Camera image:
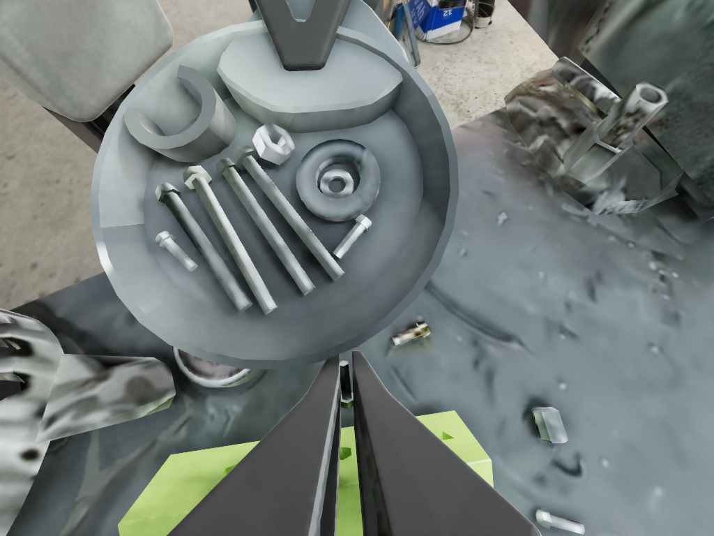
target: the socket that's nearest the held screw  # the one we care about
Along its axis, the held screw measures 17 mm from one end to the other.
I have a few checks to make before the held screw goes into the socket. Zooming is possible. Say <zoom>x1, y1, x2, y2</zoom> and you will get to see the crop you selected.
<zoom>280, 360, 420, 500</zoom>
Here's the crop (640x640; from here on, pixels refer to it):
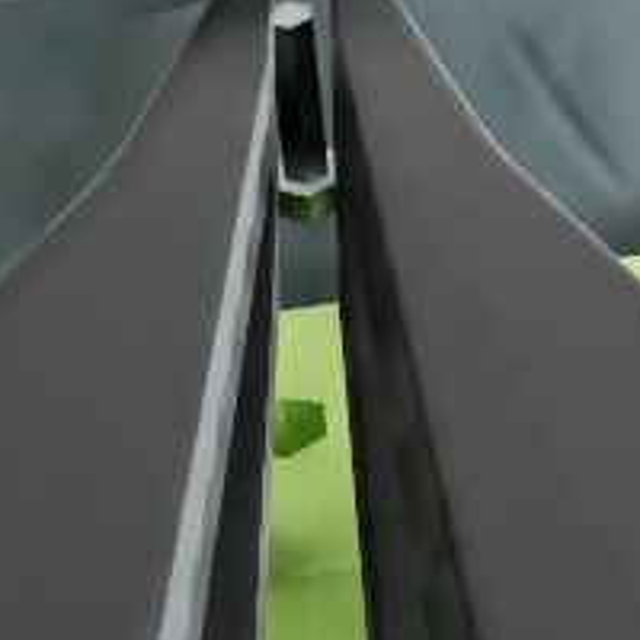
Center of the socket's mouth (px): (284,427)
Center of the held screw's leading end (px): (310,202)
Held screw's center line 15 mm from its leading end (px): (290,32)
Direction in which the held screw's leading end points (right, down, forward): [0.09, 0.97, 0.23]
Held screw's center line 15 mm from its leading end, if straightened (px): (288,20)
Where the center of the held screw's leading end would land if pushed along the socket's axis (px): (336,429)
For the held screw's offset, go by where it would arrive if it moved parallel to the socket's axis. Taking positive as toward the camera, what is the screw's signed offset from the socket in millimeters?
+1.3 mm
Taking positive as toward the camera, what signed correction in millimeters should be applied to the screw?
-1.3 mm
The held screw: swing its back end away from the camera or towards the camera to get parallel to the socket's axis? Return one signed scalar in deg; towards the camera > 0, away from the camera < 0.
-8
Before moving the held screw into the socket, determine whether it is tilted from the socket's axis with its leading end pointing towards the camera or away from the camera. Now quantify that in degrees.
Away, 8°
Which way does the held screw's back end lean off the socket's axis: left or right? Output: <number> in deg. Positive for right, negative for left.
0
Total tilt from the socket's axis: 8°
